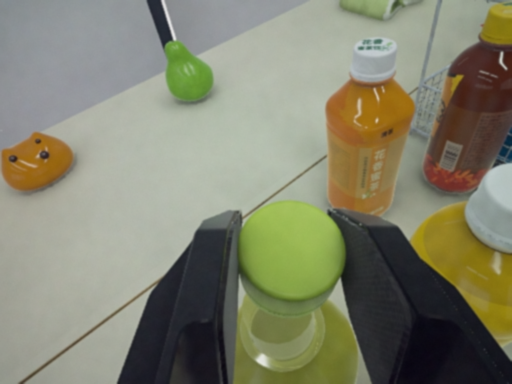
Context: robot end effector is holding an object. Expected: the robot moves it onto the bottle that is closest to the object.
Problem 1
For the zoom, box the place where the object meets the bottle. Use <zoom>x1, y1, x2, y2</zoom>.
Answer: <zoom>180, 180, 380, 380</zoom>
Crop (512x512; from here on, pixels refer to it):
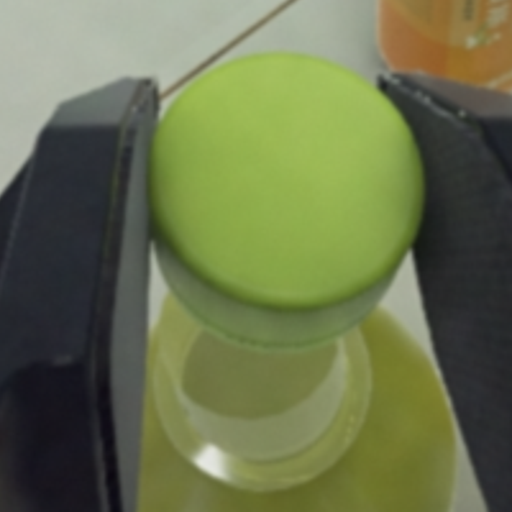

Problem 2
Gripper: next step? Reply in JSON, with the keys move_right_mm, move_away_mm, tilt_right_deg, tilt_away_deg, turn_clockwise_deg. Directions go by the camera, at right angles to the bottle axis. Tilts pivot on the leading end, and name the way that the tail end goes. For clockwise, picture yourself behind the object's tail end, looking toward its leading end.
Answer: {"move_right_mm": -5.7, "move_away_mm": -3.9, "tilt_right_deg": -7, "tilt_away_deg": 11, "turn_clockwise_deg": 0}

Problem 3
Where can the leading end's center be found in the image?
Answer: (273, 227)

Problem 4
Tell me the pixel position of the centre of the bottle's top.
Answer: (248, 322)

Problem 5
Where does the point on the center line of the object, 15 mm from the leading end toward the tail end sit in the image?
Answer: (283, 177)

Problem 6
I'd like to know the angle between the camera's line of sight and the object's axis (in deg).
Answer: 20 degrees

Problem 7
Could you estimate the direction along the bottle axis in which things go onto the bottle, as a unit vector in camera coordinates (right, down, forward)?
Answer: [0.16, 0.67, 0.72]

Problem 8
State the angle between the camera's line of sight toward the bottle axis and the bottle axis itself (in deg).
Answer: 24 degrees

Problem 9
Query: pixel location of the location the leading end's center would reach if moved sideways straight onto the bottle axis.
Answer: (233, 266)

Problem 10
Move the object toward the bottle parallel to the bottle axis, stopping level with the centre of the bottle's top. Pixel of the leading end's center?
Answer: (284, 286)

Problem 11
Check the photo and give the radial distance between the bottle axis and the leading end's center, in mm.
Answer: 7 mm
